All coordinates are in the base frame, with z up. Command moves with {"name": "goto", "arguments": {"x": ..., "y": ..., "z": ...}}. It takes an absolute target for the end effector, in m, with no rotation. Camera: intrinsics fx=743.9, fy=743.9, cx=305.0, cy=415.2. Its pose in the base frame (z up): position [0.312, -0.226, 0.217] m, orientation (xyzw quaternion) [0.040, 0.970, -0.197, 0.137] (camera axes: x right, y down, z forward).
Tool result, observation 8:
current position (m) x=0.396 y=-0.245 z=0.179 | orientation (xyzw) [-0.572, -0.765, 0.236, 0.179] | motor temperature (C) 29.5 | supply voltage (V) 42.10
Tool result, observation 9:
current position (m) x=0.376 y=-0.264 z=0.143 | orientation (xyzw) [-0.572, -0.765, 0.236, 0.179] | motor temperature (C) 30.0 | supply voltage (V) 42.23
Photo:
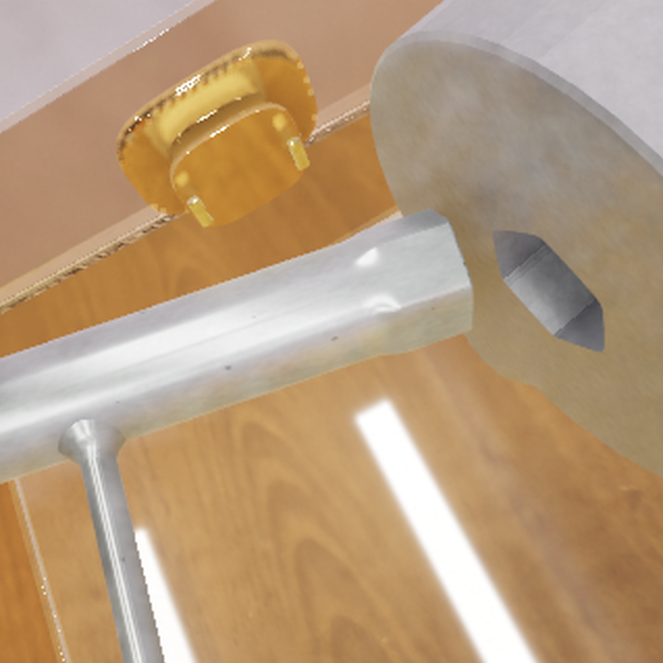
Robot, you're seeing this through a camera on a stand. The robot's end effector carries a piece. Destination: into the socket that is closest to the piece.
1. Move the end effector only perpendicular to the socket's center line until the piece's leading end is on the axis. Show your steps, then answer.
Now at x=0.376 y=-0.264 z=0.143
Move by x=-0.005 y=0.007 z=-0.005
x: 0.376 - 0.005 = 0.371
y: -0.264 + 0.007 = -0.257
z: 0.143 - 0.005 = 0.138
=> {"name": "goto", "arguments": {"x": 0.371, "y": -0.257, "z": 0.138}}
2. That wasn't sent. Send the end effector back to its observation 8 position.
{"name": "goto", "arguments": {"x": 0.396, "y": -0.245, "z": 0.179}}
